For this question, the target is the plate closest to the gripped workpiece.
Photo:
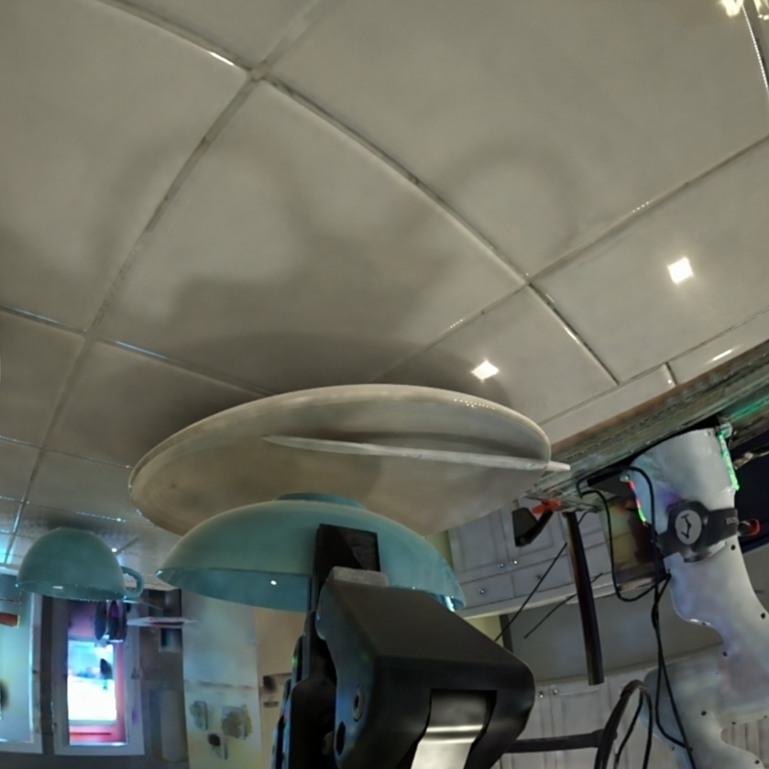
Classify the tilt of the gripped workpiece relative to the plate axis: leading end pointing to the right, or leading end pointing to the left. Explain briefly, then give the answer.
Leading end at (318, 509)
10 mm back along its center line: (317, 528)
If it were straight, that would be at (320, 528)
The difference has a component of 3.3 px to the left
At about 2.02 px/mm, that's 3.3 / 2.02 = 1.6 mm
Its rear end leans asin(1.6 / 10) = 9° that way, so its leading end points to the right
Answer: right
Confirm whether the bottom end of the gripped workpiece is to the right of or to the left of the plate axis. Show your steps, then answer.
Leading end at (318, 509), plate at (342, 504)
Gap along the axis ≈ 4.8 mm
Pushed straight in, it lands at (318, 500)
Its miss has a component of 23.9 px to the left
Scale that way ≈ 1.94 px/mm
Offset = 23.9 / 1.94 = 12.3 mm
Answer: left
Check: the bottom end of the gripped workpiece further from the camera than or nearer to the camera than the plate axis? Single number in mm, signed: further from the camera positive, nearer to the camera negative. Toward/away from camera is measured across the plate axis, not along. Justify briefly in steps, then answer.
Leading end at (318, 509), plate at (342, 504)
Gap along the axis ≈ 4.8 mm
Pushed straight in, it lands at (318, 500)
Its miss has a component of 6.2 px nearer to the camera
Scale that way ≈ 0.61 px/mm
Offset = 6.2 / 0.61 = 10.2 mm
Answer: -10.2
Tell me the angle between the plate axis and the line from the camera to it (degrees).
72°
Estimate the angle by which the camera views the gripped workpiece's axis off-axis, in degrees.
73°
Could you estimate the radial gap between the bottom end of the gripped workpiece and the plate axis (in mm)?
16.0 mm
